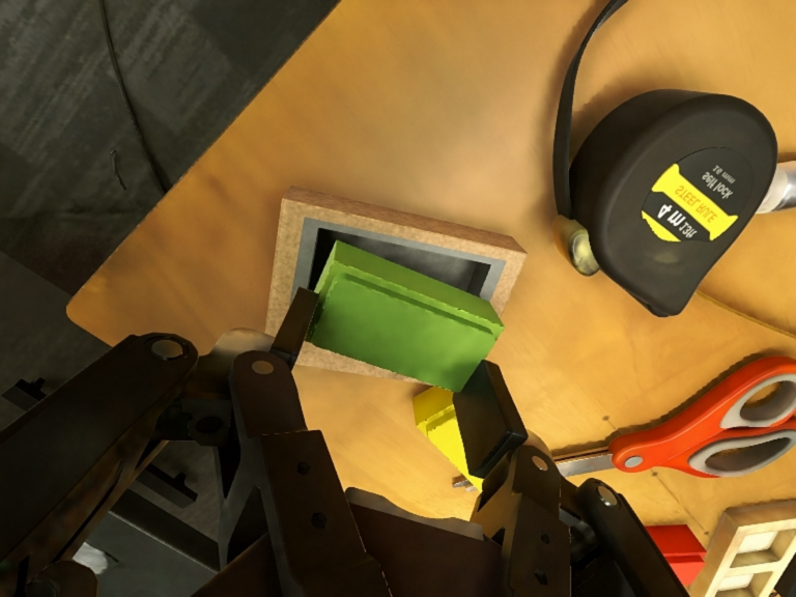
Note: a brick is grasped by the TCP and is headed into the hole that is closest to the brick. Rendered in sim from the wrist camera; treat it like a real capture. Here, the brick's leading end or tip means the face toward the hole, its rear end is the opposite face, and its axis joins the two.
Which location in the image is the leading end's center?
[398, 306]
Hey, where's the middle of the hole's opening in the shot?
[396, 286]
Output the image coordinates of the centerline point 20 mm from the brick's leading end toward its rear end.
[403, 334]
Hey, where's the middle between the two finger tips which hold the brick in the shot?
[391, 336]
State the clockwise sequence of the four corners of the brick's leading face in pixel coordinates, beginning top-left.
[335, 239], [489, 301], [451, 363], [305, 311]
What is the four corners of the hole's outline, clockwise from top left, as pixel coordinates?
[317, 227], [491, 264], [463, 337], [303, 308]
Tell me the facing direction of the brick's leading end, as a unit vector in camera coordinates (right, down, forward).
[-0.08, -0.46, 0.89]
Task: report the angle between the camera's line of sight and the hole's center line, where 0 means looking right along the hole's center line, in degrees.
27°
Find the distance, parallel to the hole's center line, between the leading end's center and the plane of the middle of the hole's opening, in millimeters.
3 mm
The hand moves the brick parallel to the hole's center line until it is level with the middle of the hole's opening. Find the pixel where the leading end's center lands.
[398, 303]
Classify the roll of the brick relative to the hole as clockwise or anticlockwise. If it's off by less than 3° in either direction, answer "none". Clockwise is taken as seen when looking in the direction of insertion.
Clockwise
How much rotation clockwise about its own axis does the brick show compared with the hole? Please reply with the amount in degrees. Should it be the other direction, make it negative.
11
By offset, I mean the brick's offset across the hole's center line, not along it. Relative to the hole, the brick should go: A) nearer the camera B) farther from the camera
A
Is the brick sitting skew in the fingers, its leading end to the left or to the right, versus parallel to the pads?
Left
